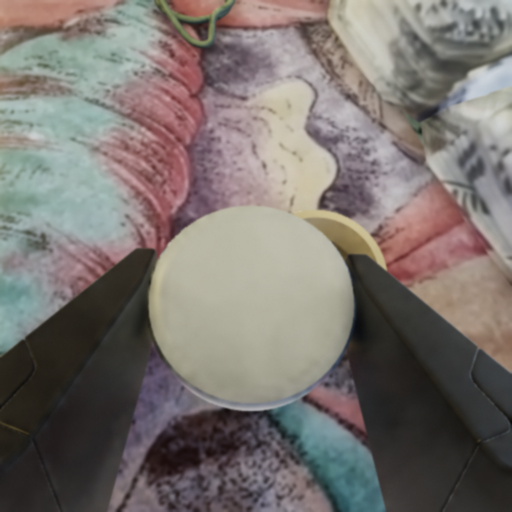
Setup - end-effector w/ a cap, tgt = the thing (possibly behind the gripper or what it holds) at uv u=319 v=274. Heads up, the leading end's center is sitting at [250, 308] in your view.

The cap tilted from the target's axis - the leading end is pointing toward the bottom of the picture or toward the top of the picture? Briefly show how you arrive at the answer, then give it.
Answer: Leading end at [250, 308]
10 mm back along its center line: [252, 293]
If it were straight, that would be at [254, 299]
The difference has a component of 6.5 px toward the top of the picture
At about 5.44 px/mm, that's 6.5 / 5.44 = 1.2 mm
Its top leans asin(1.2 / 10) = 7° that way, so its leading end points toward the bottom of the picture
So: Down
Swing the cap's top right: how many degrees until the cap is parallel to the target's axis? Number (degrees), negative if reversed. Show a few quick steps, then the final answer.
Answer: Leading end at [250, 308]
10 mm back along its center line: [252, 293]
If it were straight, that would be at [254, 299]
The difference has a component of 1.8 px left
At about 5.51 px/mm, that's 1.8 / 5.51 = 0.3 mm
Its top leans asin(0.3 / 10) = 2° that way, so its leading end points right
So: 2
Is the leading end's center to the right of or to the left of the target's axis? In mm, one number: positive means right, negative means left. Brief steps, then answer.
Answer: Leading end at [250, 308], target at [319, 274]
Gap along the axis ≈ 16.2 mm
Pushed straight on, it lands at [246, 319]
Its miss has a component of 74.0 px left
Scale that way ≈ 4.17 px/mm
Offset = 74.0 / 4.17 = 17.7 mm
So: -17.7
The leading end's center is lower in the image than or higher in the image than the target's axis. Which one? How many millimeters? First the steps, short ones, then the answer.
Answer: Leading end at [250, 308], target at [319, 274]
Gap along the axis ≈ 16.2 mm
Pushed straight on, it lands at [246, 319]
Its miss has a component of 45.8 px toward the bottom of the picture
Scale that way ≈ 4.14 px/mm
Offset = 45.8 / 4.14 = 11.1 mm
So: 11.1 mm lower
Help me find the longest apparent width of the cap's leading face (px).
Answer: 196
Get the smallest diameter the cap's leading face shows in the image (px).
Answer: 189
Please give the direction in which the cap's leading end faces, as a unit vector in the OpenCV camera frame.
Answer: [-0.04, 0.38, 0.92]
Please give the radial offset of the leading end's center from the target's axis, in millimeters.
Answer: 20.9
